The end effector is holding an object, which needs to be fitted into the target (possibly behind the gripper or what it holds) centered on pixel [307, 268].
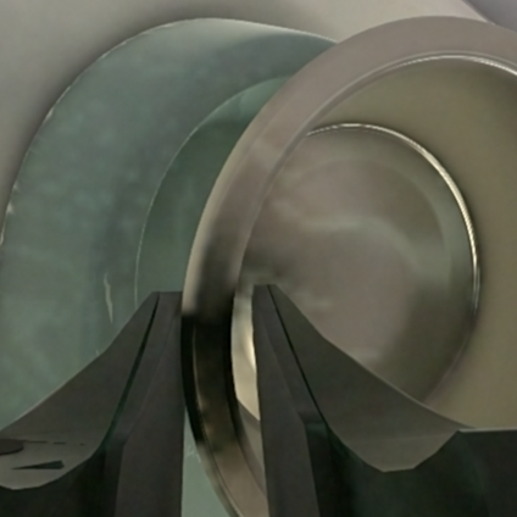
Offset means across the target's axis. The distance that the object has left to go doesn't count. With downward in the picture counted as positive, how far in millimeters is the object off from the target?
+2 mm
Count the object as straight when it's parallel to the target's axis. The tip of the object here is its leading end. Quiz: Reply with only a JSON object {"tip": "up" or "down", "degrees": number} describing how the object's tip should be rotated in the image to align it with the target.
{"tip": "up", "degrees": 2}
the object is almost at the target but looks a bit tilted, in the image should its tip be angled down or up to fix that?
its tip should be angled up.
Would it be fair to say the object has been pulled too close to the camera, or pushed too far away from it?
pulled
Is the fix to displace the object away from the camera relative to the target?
Yes
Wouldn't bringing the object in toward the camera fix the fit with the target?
No
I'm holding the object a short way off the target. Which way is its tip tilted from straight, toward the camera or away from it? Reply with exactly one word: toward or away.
away
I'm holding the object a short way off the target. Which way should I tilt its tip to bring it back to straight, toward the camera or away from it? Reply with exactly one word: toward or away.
toward
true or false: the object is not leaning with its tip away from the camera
false
